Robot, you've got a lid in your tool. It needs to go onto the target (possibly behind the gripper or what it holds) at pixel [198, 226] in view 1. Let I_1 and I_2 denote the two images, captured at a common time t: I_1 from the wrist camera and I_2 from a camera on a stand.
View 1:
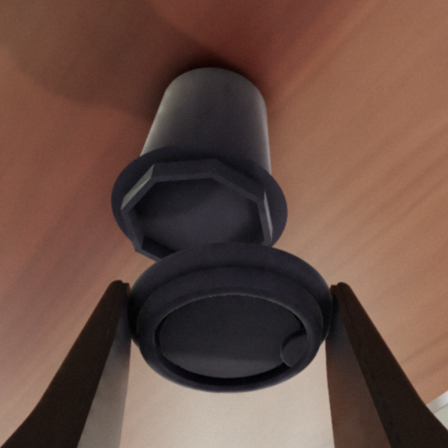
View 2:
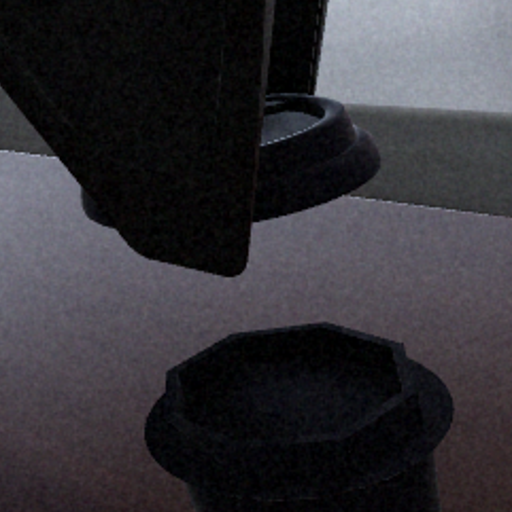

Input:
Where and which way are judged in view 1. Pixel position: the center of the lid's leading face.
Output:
x=230, y=310
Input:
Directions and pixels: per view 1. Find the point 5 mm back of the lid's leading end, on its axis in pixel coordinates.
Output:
x=230, y=334
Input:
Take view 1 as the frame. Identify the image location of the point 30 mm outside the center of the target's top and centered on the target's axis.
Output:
x=180, y=353
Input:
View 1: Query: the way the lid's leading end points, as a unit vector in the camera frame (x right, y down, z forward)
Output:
[-0.07, -0.69, 0.72]
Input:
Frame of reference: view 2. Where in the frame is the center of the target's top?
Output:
x=283, y=380
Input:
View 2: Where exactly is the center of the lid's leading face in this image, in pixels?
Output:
x=227, y=183
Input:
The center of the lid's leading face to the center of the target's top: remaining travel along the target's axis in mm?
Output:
22.7 mm
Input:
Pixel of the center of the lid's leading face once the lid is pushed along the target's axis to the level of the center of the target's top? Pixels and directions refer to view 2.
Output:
x=269, y=348
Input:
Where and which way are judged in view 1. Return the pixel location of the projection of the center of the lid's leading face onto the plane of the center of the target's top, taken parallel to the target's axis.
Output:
x=239, y=219
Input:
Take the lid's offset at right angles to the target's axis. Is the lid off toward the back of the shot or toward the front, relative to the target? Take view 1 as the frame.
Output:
Toward the front
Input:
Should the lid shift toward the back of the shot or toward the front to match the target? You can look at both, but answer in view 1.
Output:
Toward the back
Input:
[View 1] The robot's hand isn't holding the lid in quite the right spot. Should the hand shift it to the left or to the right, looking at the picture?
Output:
It should shift it to the left.
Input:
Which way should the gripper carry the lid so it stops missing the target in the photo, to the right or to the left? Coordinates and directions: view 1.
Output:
It should carry it to the left.
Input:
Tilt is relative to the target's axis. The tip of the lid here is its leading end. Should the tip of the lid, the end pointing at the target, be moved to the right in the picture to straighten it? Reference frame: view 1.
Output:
Yes
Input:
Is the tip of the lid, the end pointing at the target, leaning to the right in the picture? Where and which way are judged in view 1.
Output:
No
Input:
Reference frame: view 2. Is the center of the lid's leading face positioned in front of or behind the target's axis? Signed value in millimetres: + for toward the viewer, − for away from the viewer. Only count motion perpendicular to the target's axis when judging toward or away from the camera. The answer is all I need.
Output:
-8.5
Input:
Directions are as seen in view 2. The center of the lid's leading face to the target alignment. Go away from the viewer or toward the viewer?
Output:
Toward
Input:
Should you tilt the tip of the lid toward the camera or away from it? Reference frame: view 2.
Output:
away
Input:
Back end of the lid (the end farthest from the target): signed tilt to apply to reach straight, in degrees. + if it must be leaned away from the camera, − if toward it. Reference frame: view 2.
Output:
-4°
